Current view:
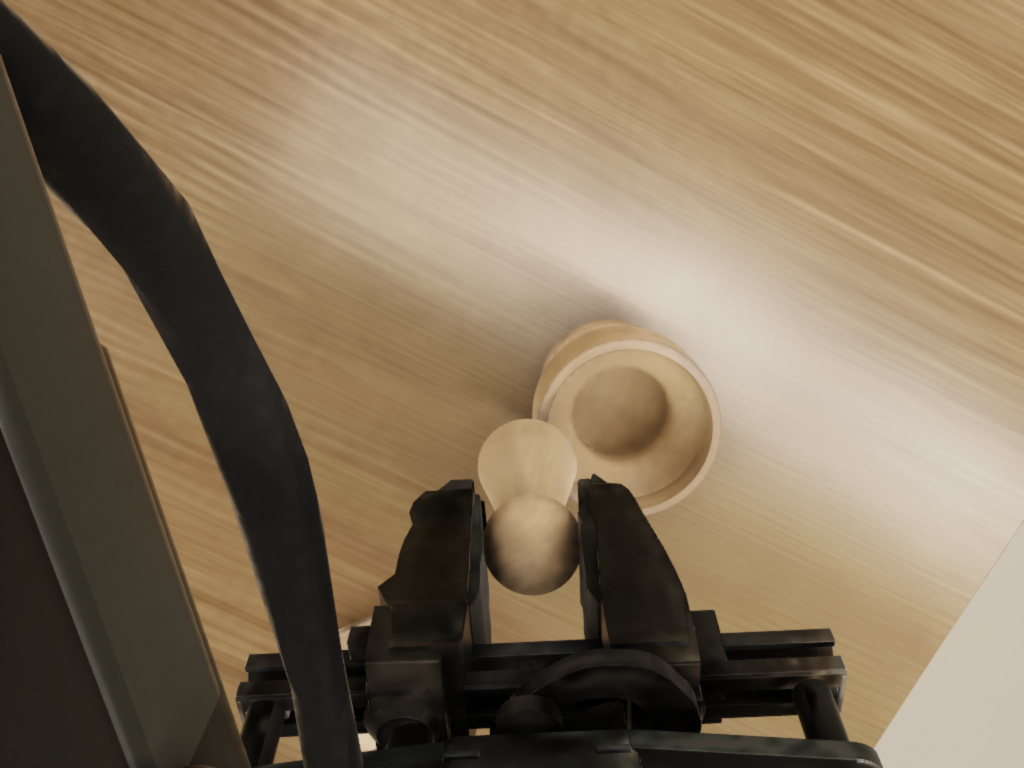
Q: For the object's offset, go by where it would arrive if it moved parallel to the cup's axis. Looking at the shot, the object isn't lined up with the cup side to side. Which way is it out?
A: Left

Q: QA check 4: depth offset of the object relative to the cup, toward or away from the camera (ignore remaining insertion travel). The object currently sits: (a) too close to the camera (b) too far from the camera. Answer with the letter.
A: b

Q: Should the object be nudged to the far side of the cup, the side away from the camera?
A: No

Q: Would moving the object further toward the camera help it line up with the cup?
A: Yes
